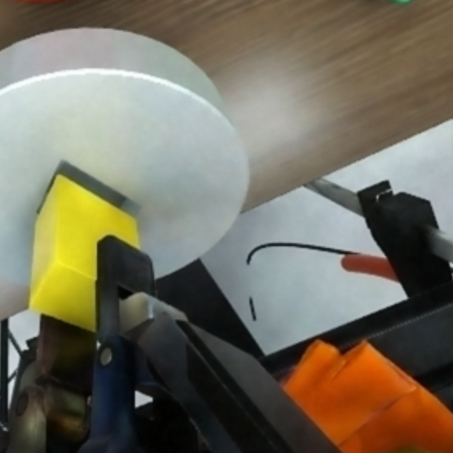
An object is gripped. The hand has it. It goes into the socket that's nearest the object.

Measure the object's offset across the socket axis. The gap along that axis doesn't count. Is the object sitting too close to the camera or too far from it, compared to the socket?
Too far

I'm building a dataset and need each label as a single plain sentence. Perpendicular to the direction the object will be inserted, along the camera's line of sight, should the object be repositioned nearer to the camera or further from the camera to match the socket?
It should be repositioned nearer to the camera.
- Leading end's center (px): (85, 220)
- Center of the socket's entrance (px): (89, 209)
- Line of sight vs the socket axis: 48.6°
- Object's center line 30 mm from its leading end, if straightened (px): (89, 286)
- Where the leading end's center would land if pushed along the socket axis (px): (85, 216)
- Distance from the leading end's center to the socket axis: 4 mm
